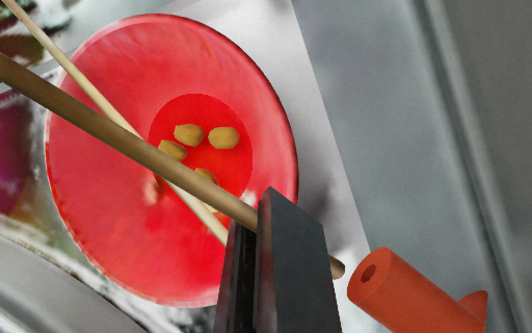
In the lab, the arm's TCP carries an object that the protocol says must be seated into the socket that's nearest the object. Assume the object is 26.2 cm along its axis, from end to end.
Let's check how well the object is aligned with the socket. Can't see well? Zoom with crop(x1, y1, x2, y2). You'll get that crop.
crop(310, 223, 420, 333)
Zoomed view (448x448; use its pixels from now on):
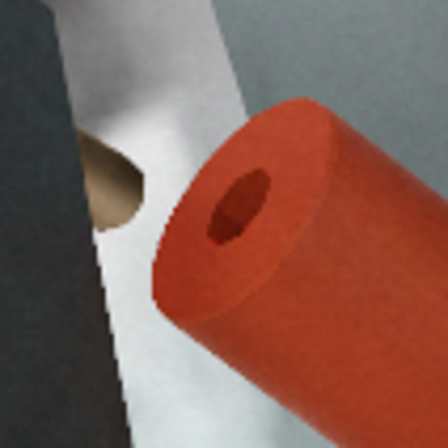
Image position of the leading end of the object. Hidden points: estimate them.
(125, 201)
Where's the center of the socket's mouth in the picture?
(238, 206)
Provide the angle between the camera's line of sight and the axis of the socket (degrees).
65.2
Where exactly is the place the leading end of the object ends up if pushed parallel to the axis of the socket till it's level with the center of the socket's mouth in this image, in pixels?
(185, 247)
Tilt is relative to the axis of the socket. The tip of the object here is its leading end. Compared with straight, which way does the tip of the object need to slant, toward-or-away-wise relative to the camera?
Toward the camera
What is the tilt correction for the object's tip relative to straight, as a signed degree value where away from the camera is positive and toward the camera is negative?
-17.3°
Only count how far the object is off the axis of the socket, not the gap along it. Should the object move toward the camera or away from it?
toward
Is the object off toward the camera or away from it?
away
